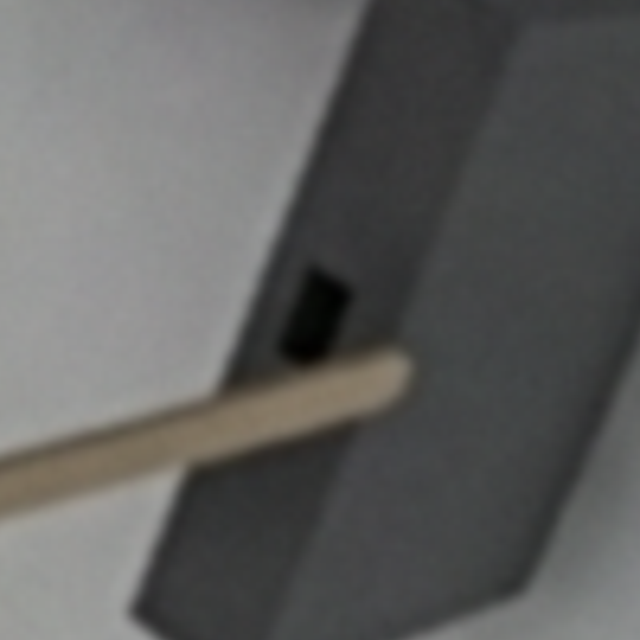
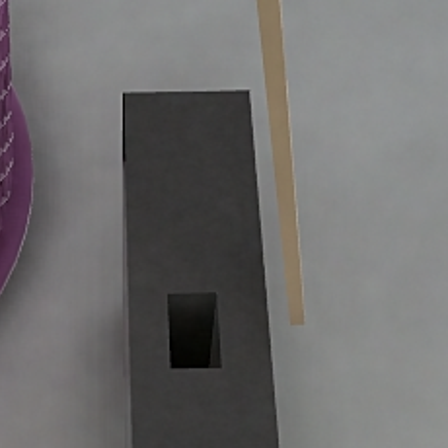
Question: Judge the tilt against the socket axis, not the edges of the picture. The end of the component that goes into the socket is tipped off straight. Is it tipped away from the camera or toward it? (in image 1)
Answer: toward
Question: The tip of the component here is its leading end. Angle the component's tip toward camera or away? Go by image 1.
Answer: away
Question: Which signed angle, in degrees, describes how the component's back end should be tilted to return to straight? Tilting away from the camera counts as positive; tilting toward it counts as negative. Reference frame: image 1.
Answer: -12.2°
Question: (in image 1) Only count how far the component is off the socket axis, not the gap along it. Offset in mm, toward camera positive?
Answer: 8 mm
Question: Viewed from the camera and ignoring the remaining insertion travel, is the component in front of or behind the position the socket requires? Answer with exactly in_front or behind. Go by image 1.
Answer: in_front
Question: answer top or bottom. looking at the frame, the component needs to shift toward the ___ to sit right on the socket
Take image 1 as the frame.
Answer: top
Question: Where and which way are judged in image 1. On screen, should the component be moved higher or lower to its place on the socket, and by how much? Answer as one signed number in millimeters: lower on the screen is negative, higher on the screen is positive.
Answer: +5 mm
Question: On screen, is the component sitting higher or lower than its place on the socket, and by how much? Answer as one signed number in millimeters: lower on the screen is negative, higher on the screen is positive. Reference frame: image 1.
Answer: -5 mm
